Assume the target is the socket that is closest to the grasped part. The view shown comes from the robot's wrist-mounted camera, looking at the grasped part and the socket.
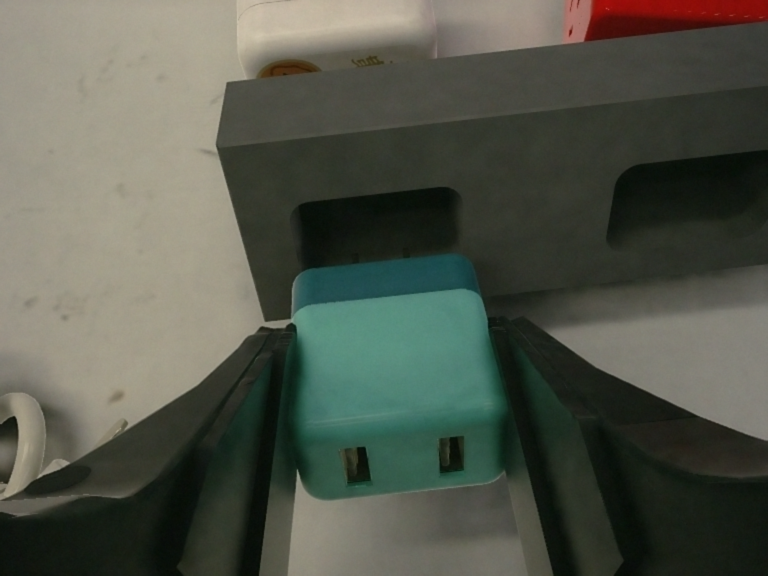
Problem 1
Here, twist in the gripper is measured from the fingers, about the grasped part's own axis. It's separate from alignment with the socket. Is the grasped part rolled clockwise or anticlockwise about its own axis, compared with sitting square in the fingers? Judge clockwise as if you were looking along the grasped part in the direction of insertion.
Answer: Anticlockwise
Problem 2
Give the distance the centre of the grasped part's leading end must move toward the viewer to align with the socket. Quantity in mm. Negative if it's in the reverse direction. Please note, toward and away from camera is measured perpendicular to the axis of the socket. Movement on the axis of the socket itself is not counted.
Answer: 4
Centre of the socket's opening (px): (379,239)
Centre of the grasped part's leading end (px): (380,255)
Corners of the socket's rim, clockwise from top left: (285,204), (462,184), (463,270), (303,288)
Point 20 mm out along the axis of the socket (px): (386,292)
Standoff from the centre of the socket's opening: 2 mm
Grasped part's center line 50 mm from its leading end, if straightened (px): (400,414)
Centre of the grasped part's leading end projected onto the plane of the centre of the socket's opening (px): (380,251)
